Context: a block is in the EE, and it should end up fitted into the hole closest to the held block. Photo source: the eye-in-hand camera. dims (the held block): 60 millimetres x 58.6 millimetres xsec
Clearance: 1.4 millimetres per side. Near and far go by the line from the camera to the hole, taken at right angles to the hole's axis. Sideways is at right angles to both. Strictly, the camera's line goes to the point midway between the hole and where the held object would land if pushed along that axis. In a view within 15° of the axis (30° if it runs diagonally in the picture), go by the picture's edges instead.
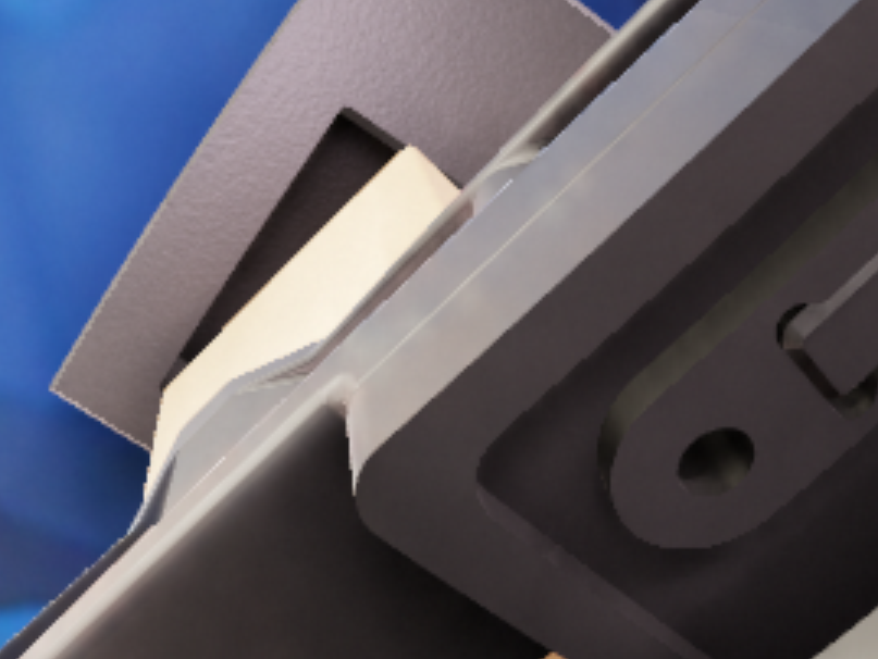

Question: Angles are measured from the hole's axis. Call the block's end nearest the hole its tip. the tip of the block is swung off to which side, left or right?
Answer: right

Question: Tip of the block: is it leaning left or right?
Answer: Right.

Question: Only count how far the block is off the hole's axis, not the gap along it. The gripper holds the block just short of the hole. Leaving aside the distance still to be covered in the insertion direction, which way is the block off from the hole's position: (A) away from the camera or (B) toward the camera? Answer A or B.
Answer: A

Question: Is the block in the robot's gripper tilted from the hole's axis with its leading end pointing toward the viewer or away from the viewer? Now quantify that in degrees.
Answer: 11.4 deg toward

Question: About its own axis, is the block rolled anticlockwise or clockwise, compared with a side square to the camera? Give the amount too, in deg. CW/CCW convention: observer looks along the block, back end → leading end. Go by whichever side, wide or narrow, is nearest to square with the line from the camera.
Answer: 32.0 deg anticlockwise

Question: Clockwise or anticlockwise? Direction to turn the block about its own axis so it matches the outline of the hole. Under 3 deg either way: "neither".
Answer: Anticlockwise

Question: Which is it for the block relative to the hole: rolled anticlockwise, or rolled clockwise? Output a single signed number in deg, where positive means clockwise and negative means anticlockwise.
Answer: 9.2
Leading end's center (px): (403, 377)
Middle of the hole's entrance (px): (386, 338)
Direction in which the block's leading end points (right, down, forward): [-0.12, -0.43, 0.89]
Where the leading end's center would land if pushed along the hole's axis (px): (392, 359)
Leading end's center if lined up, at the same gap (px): (397, 354)
